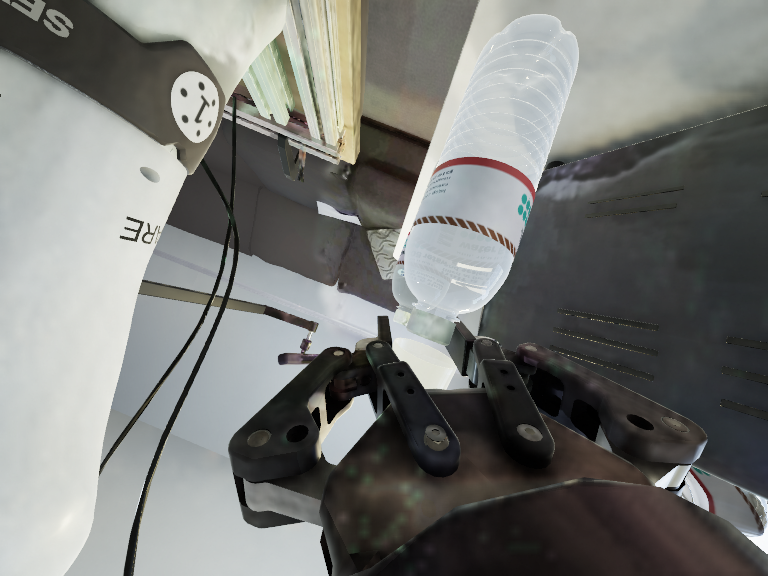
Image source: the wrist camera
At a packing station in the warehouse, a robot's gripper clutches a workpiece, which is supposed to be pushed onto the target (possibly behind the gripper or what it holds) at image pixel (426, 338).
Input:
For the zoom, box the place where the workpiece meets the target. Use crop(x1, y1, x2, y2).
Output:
crop(370, 290, 470, 390)
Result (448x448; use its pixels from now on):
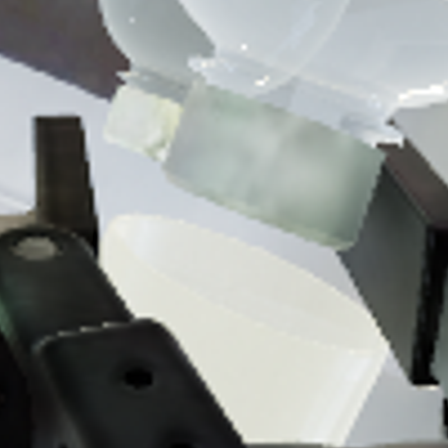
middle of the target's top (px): (252, 215)
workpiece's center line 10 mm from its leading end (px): (219, 345)
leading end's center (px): (247, 276)
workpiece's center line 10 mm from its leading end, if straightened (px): (221, 348)
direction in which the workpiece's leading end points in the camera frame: [0.35, -0.93, -0.07]
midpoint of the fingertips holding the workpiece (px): (203, 175)
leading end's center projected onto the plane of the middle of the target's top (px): (267, 221)
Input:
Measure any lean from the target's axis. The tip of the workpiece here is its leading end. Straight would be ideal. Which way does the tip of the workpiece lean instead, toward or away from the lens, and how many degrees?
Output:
Toward the lens, 9°
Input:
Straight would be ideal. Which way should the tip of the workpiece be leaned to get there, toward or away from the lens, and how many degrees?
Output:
Away from the lens, 9°
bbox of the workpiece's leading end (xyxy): [108, 212, 390, 353]
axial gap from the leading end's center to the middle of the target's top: 0.8 cm
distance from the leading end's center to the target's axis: 0.2 cm
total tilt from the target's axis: 9°
